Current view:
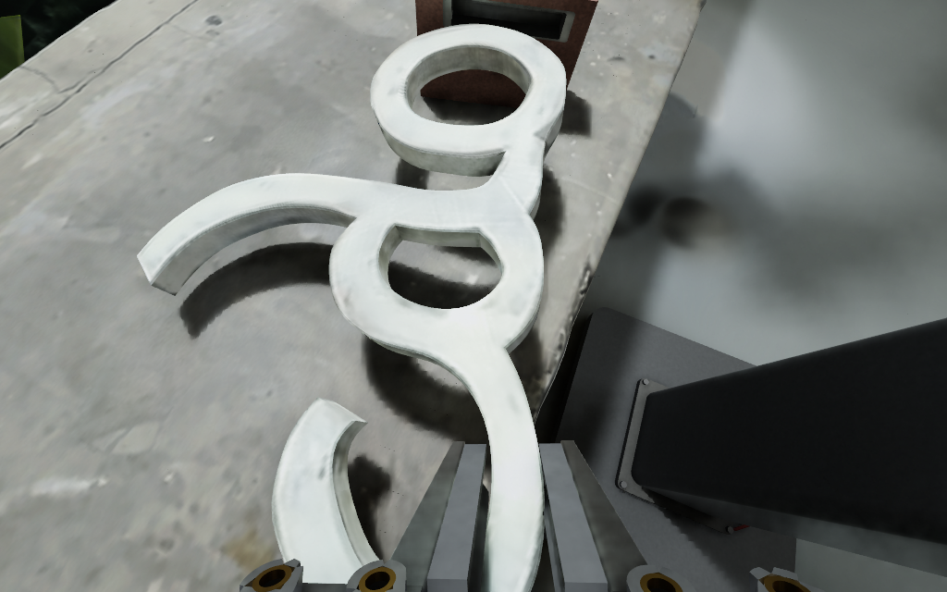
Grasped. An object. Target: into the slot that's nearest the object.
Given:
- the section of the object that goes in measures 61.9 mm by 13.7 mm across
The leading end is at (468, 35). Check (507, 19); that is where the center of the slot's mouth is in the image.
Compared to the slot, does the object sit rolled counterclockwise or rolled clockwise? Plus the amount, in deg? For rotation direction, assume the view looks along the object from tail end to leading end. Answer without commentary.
counterclockwise, 10.4°
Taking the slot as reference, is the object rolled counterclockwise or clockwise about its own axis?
counterclockwise
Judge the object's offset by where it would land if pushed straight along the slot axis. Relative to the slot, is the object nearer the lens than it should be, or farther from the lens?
Farther
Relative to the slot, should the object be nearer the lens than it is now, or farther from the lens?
Nearer
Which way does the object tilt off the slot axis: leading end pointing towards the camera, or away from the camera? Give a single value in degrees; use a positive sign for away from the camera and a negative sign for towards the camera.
-0.6
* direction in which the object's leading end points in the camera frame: [0.07, -0.93, 0.36]
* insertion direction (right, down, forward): [0.07, -0.93, 0.37]
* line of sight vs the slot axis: 32.3°
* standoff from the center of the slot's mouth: 10 mm
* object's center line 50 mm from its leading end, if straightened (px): (461, 102)
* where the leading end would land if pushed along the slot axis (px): (470, 23)
